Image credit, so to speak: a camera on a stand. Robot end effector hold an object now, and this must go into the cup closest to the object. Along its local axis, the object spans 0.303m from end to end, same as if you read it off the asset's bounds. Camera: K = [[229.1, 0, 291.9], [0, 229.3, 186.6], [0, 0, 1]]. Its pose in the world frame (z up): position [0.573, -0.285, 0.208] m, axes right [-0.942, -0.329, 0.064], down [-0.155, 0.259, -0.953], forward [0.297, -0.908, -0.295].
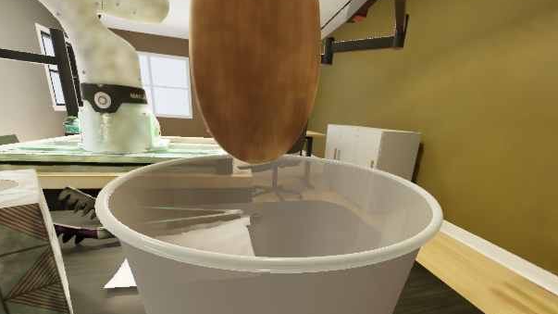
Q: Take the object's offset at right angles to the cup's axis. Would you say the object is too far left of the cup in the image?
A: Yes
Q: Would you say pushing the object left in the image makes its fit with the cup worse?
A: Yes
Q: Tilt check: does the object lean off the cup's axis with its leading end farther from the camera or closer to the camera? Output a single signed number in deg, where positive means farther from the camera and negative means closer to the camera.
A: -3
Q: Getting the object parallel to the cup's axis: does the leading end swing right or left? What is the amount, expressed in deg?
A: 1° left
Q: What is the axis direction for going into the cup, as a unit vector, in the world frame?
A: [0.00, 0.00, -1.00]
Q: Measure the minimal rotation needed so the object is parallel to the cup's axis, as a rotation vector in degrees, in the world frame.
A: [-3, -3, 0]
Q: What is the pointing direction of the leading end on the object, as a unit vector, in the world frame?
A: [-0.05, 0.04, -1.00]
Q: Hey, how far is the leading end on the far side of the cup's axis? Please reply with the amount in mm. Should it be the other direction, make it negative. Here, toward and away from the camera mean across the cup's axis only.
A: 13.8
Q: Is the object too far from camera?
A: Yes
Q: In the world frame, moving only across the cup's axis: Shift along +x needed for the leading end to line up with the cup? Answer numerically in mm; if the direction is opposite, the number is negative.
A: -13.4
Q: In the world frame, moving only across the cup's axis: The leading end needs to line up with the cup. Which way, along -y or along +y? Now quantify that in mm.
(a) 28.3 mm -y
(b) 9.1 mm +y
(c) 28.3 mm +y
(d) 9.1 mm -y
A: b
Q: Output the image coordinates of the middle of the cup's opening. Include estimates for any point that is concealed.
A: [279, 177]
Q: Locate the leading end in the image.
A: [257, 163]
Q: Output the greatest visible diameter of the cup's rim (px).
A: 327
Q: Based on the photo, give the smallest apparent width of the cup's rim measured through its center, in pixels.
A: 101
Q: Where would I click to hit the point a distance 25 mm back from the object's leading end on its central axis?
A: [257, 96]
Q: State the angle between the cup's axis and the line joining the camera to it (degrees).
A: 75
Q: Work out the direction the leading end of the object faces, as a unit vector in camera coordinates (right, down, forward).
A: [-0.03, 0.97, 0.24]
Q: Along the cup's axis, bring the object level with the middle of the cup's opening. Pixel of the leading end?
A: [257, 167]
